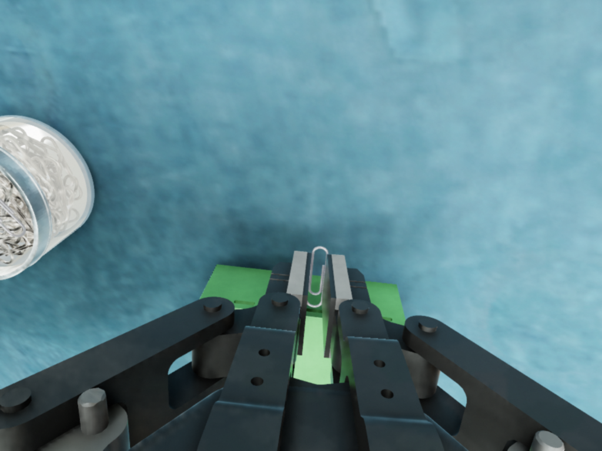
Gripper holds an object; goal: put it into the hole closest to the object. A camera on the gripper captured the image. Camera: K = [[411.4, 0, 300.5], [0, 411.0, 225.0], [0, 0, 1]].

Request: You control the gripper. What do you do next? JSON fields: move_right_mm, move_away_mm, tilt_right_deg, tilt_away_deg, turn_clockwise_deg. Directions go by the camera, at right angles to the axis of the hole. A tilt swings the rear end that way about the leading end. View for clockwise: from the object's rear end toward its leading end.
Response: {"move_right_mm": 0.0, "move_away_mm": -0.2, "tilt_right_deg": 1, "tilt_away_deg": 0, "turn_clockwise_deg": -5}
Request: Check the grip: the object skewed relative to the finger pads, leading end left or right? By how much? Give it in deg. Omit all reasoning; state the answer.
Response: 0 degrees
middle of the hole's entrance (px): [312, 310]
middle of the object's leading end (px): [313, 307]
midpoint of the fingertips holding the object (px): [316, 283]
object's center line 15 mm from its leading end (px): [316, 276]
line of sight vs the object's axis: 53 degrees
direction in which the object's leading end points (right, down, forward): [-0.07, 0.90, 0.44]
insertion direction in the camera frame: [-0.09, 0.90, 0.43]
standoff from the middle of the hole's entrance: 1 mm
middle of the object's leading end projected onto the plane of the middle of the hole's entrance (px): [312, 310]
